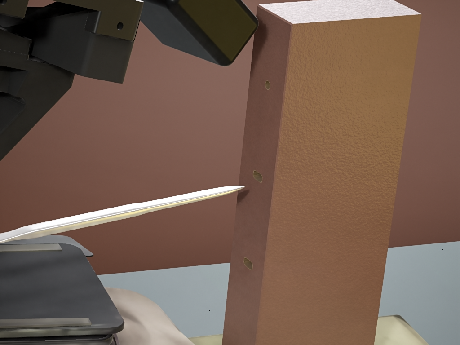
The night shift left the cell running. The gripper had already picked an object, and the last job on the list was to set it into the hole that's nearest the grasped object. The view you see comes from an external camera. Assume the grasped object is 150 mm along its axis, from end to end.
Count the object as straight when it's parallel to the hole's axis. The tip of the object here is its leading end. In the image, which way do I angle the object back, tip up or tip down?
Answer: Tip down
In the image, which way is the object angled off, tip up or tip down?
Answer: Tip up
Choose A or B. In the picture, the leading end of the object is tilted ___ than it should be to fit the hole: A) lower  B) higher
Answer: B
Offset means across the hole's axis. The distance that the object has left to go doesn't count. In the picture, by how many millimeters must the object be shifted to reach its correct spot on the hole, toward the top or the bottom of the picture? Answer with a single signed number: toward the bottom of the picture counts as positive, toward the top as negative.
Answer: -3 mm
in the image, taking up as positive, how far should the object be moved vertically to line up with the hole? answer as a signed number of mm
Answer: +3 mm
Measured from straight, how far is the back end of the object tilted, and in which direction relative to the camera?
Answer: 7°, toward the camera
